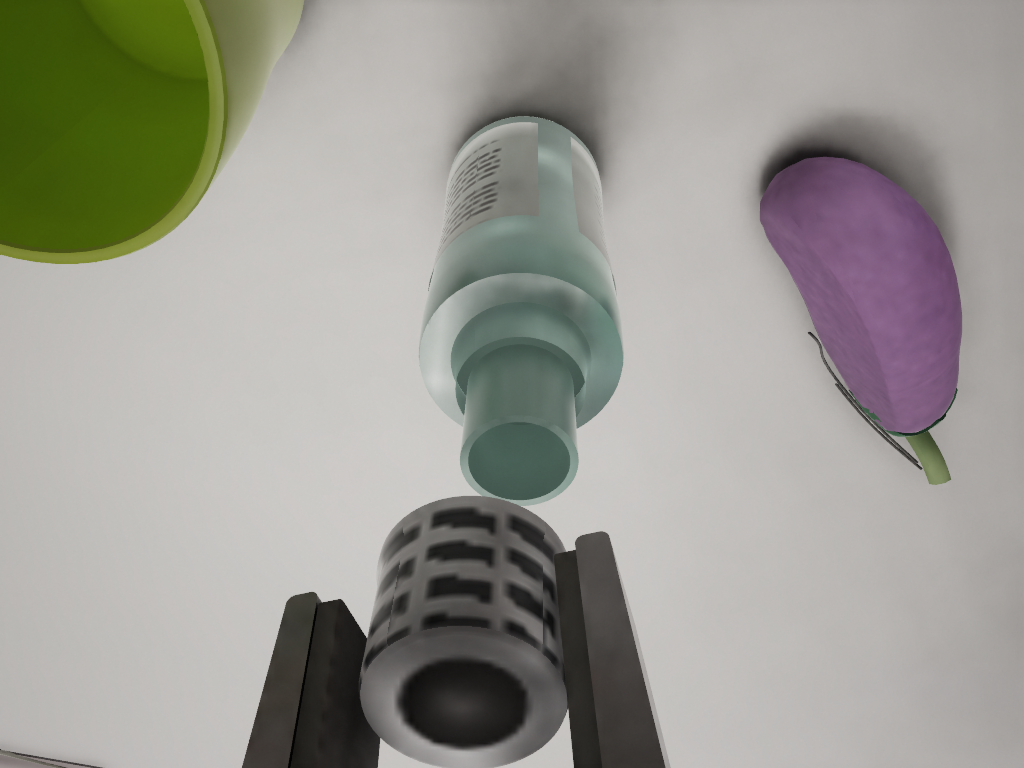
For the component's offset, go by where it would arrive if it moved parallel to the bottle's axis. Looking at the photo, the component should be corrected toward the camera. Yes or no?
No
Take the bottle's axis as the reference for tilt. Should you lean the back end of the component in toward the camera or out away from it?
away
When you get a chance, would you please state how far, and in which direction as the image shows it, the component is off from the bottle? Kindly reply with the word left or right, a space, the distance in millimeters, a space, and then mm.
left 6.2 mm
